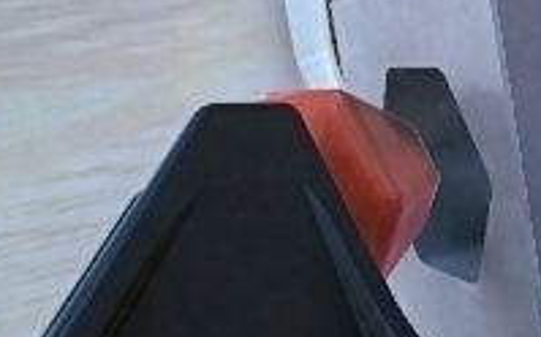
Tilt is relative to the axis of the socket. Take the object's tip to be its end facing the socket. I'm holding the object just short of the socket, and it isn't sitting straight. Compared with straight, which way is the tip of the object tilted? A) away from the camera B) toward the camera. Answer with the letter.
A

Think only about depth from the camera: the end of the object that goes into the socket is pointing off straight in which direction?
Away from the camera

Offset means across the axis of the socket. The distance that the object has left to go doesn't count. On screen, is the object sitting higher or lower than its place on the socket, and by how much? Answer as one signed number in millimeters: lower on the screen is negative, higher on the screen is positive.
+0.6 mm

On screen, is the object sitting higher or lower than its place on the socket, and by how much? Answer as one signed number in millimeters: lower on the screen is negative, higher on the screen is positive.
+0.6 mm

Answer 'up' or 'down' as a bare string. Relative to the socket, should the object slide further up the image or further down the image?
down
